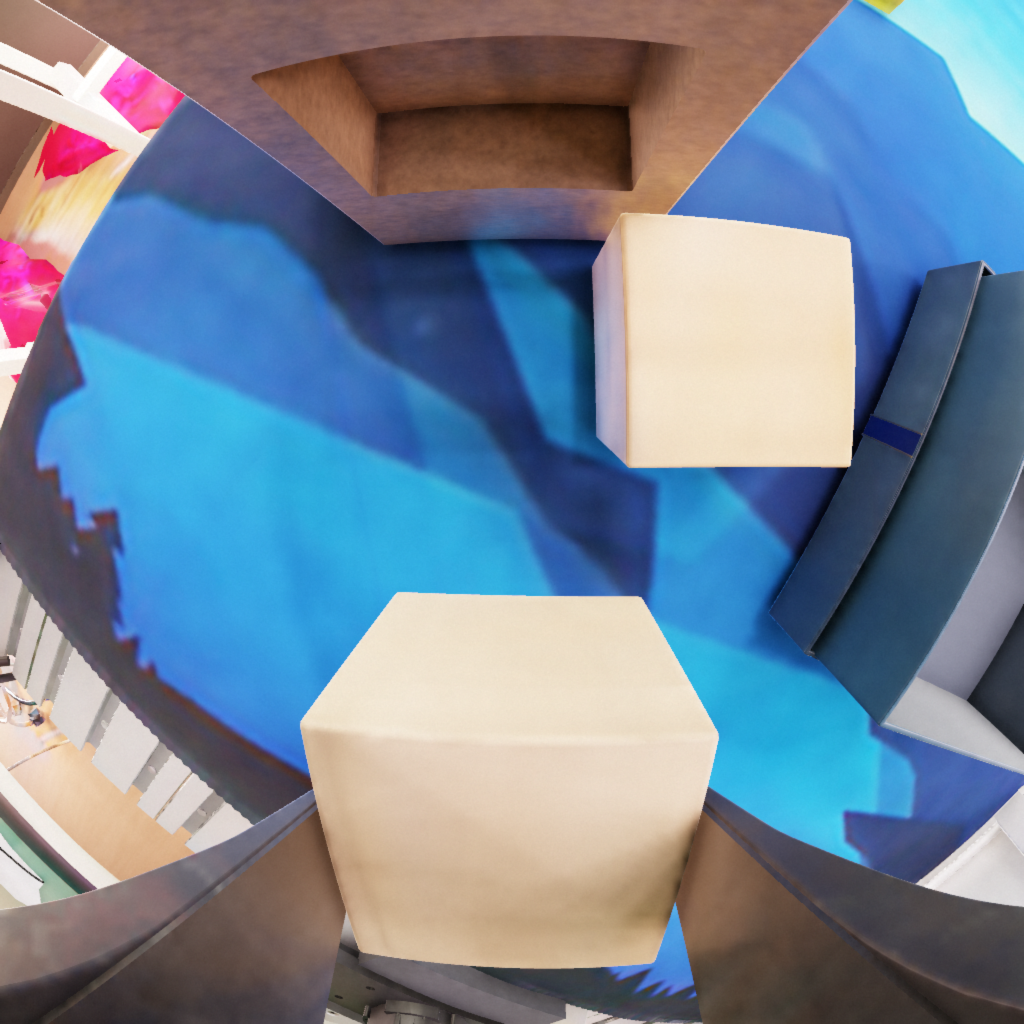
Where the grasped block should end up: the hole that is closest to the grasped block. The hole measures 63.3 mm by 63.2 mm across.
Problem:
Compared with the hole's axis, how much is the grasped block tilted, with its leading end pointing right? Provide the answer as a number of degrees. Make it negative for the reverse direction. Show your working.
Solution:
Leading end at (513, 647)
50 mm back along its center line: (511, 840)
If it were straight, that would be at (513, 829)
The difference has a component of 1.6 px left
At about 4.39 px/mm, that's 1.6 / 4.39 = 0.4 mm
Its back end leans asin(0.4 / 50) = 0° that way
Answer: 0

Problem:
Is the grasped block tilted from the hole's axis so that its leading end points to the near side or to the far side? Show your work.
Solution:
If it were straight, the grasped block would be seen about 119° from end-on
It's seen about 115° from end-on
Its back end leans 119 - 115 = 4° to the near side, so its leading end points to the far side
Answer: far side

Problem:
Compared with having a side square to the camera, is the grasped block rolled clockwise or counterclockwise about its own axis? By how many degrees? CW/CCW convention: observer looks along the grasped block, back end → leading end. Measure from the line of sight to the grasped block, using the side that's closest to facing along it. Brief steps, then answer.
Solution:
Across its leading end, its midline runs from (357, 639) to (672, 646)
Square to the camera, that would run from (356, 641) to (671, 644)
So it's rolled about 2° counterclockwise
Answer: 2 degrees counterclockwise

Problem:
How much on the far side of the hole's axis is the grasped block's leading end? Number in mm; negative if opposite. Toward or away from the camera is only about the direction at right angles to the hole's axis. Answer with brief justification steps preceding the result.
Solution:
Leading end at (513, 647), hole at (488, 132)
Gap along the axis ≈ 94.6 mm
Pushed straight in, it lands at (515, 111)
Its miss has a component of 21.9 px to the near side
Scale that way ≈ 2.42 px/mm
Offset = 21.9 / 2.42 = 9.0 mm
Answer: -9.0

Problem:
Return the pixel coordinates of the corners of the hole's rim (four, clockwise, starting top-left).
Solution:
(248, 76), (707, 49), (632, 191), (372, 197)

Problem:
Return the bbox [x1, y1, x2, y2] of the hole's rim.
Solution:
[248, 49, 707, 197]

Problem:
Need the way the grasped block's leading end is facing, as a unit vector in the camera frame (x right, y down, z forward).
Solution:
[0.01, -0.98, -0.18]
